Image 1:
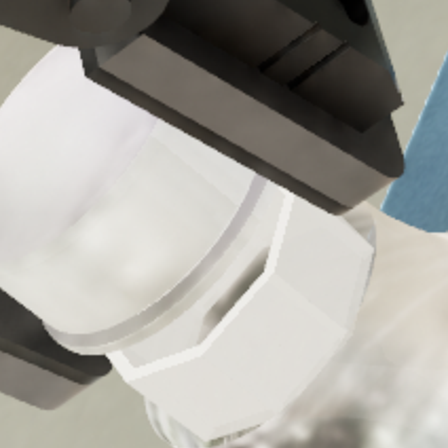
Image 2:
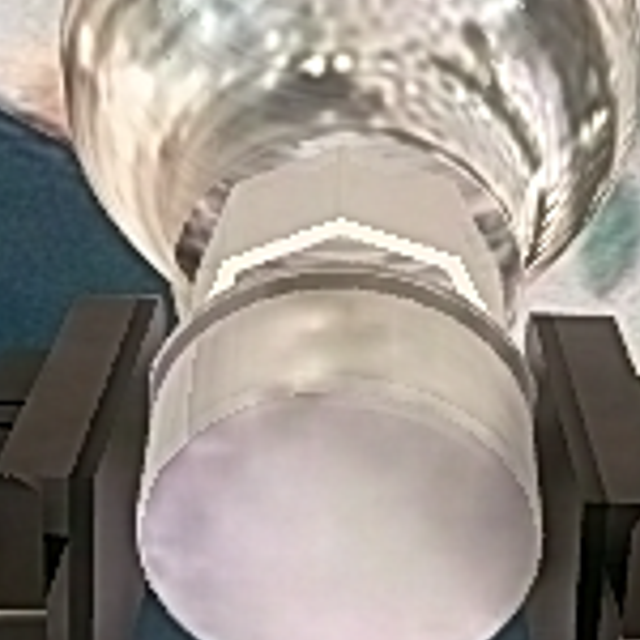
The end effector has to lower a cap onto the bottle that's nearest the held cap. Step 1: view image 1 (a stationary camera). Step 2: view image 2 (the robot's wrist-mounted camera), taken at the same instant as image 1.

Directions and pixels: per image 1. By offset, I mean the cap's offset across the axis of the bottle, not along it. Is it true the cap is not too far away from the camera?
No
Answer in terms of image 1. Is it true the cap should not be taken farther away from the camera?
Yes
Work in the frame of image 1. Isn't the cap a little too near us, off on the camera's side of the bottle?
No
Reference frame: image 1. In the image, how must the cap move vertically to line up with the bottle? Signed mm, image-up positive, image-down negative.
-2 mm
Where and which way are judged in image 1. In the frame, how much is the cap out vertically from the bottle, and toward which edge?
2 mm, toward the top edge
